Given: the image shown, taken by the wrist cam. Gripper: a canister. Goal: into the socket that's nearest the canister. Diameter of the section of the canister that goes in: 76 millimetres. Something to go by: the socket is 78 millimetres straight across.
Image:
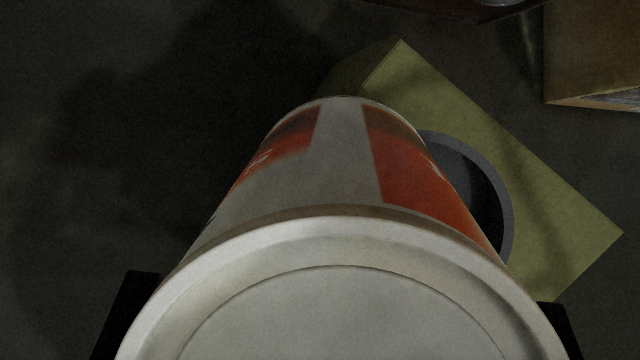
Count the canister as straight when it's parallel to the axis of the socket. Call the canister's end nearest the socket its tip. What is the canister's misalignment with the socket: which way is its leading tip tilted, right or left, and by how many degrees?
Left, 1.8 degrees

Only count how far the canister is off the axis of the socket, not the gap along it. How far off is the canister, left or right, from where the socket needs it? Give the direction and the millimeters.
27.0 mm left

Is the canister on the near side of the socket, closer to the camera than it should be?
Yes

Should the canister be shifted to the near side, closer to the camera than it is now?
No

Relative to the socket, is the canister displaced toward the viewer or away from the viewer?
Toward the viewer
